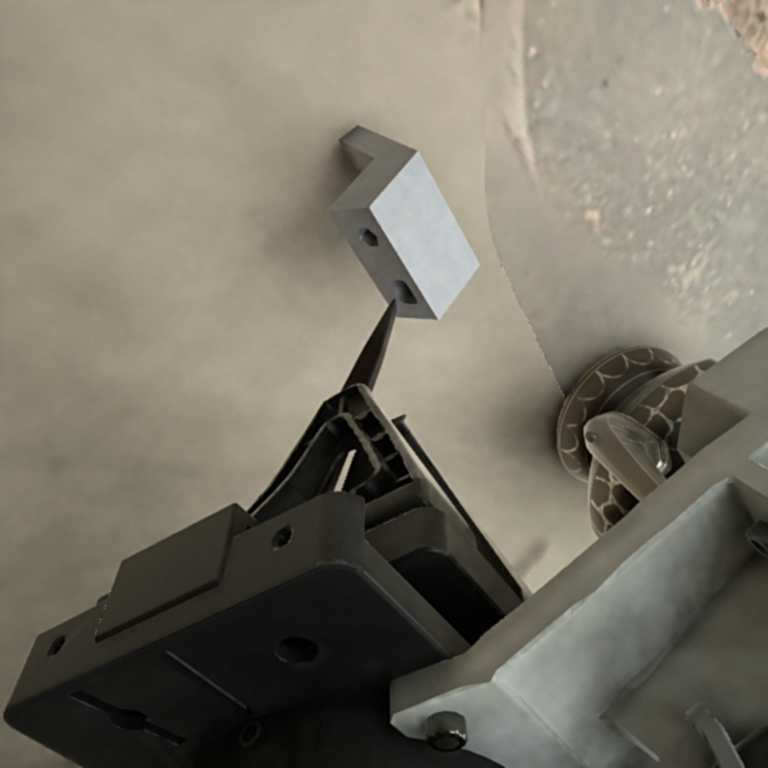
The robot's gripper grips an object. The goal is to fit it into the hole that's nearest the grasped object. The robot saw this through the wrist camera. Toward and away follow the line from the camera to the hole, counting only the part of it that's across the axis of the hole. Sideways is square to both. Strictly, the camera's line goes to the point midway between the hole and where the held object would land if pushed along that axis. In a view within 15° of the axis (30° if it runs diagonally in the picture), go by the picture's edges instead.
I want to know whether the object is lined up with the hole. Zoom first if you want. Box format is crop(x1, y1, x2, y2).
crop(320, 270, 450, 400)
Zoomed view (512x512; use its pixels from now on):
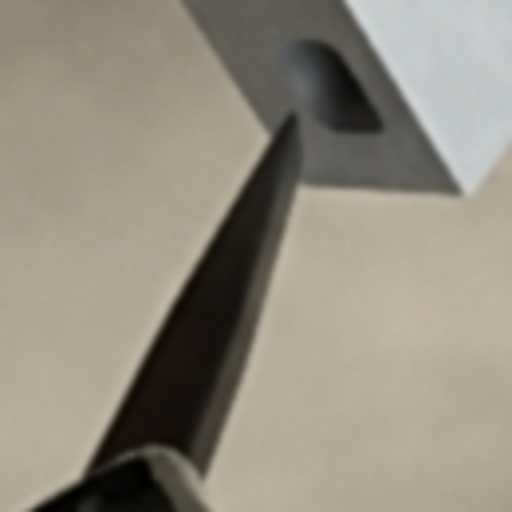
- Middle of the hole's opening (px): (327, 87)
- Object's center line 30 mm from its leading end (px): (174, 415)
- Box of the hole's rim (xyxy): [263, 39, 392, 135]
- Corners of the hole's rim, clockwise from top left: (263, 39), (332, 39), (392, 135), (323, 132)
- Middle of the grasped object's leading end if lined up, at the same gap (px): (303, 118)
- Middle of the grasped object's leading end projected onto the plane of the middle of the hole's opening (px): (321, 104)
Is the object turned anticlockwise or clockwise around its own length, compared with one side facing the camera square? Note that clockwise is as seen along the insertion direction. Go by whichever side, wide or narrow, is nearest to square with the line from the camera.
Anticlockwise
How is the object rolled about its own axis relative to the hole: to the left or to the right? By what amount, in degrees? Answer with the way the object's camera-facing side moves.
Right, 24°
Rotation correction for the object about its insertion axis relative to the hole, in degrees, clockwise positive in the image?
-24
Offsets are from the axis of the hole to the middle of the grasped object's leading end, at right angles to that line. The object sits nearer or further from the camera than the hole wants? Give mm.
Further, 3 mm.
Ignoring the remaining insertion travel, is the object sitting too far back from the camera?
Yes.
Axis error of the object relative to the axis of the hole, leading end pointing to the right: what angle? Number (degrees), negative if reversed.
-11
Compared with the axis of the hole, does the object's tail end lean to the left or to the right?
Right
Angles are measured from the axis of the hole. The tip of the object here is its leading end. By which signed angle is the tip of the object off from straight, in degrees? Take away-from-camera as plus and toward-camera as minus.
+13°
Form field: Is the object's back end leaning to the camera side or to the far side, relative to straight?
The back end leans 13° to the camera side.
